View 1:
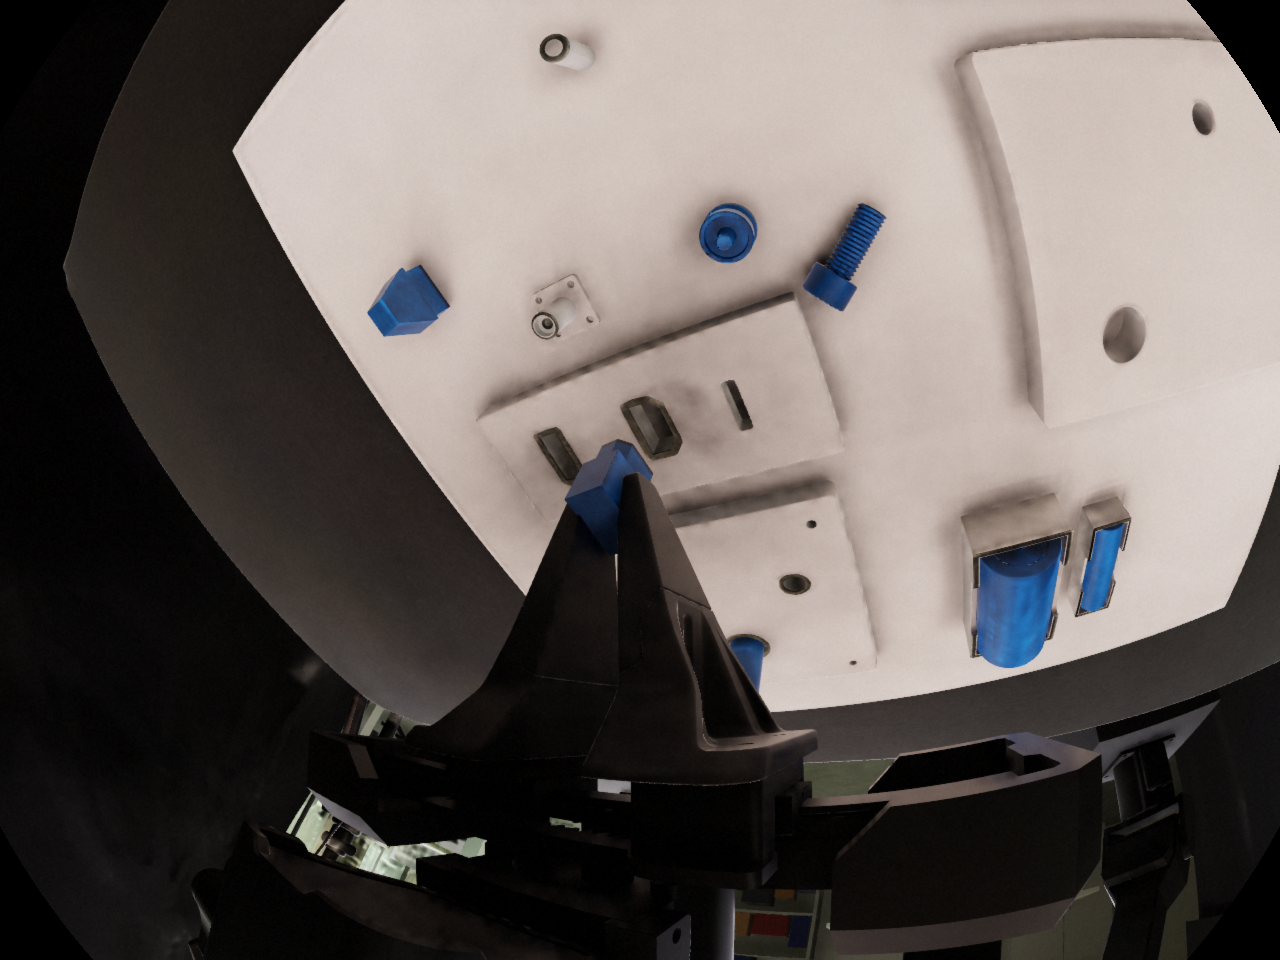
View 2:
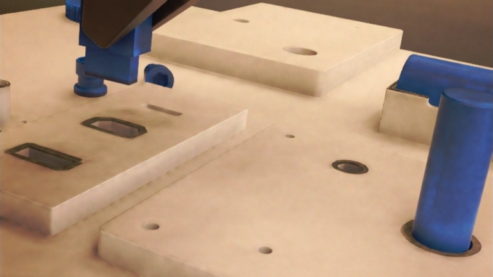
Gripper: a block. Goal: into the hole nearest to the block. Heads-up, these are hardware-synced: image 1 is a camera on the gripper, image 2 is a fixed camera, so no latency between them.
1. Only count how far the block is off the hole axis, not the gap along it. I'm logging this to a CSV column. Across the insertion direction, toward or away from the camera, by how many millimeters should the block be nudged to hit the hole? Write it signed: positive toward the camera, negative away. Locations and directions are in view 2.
-2.1

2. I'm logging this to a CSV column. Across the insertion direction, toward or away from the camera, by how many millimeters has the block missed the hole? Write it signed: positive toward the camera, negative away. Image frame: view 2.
2.1

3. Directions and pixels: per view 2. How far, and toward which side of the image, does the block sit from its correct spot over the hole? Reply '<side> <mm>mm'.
left 1.9mm
